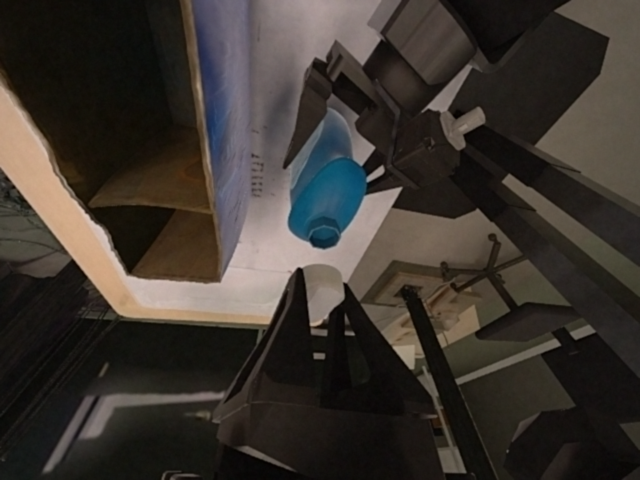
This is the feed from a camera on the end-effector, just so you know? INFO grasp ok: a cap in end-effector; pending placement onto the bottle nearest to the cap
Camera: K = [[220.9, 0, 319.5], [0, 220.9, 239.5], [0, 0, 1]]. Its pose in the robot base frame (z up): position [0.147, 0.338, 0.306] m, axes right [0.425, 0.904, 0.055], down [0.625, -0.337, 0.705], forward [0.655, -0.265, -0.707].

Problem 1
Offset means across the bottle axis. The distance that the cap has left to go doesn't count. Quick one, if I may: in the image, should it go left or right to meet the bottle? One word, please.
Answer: right
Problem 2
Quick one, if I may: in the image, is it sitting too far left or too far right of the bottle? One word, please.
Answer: left
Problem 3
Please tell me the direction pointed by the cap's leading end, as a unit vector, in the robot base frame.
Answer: [0.04, 0.04, -1.00]
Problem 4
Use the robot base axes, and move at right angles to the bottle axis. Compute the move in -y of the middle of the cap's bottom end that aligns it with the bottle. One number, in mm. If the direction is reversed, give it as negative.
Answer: -6.9
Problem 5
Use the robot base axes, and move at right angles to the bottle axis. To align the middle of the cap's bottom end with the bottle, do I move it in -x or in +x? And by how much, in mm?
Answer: 0.1 mm -x
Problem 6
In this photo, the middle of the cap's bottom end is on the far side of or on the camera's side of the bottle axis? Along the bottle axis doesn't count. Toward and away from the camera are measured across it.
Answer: Far side
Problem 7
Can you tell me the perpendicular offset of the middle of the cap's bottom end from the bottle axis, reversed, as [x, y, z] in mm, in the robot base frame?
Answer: [-0.1, 6.9, 0.0]
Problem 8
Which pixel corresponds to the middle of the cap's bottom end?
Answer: x=318, y=278
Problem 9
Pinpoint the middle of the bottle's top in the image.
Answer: x=324, y=238
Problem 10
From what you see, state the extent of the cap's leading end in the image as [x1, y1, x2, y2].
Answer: [294, 263, 342, 291]
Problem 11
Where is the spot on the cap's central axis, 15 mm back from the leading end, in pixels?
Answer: x=318, y=298
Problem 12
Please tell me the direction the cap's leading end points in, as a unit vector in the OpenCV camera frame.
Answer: [0.00, -0.69, 0.72]
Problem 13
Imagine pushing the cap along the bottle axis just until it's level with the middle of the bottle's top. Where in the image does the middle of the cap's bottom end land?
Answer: x=316, y=241
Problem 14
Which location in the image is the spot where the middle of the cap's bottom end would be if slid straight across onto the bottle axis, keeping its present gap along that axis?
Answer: x=327, y=275
